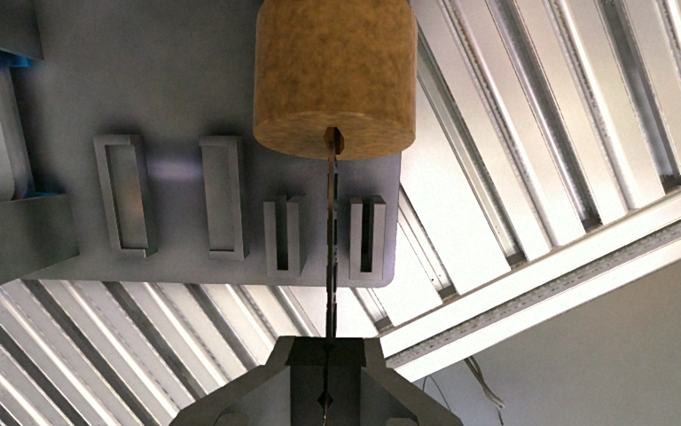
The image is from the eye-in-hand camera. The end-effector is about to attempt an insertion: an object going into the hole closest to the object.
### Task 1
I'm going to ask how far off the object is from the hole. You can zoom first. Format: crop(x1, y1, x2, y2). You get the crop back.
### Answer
crop(190, 30, 550, 390)
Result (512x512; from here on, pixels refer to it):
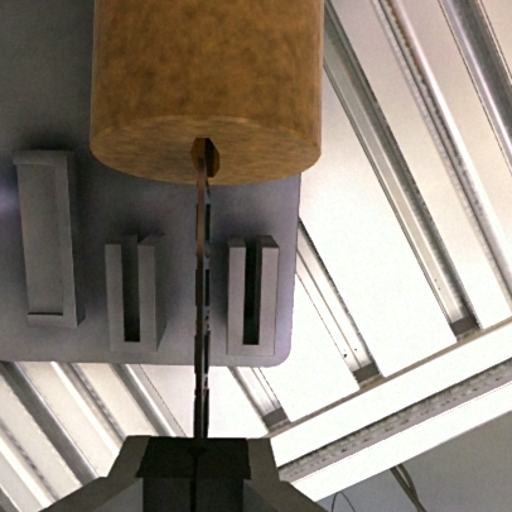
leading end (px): (205, 176)
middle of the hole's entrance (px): (206, 161)
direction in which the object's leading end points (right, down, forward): [0.01, -1.00, 0.05]
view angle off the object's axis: 75 degrees
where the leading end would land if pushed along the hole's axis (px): (205, 164)

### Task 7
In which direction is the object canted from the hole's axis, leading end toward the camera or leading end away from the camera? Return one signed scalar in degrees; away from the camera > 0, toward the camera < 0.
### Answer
1

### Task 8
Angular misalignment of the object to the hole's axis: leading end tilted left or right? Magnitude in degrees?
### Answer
left, 1 degree
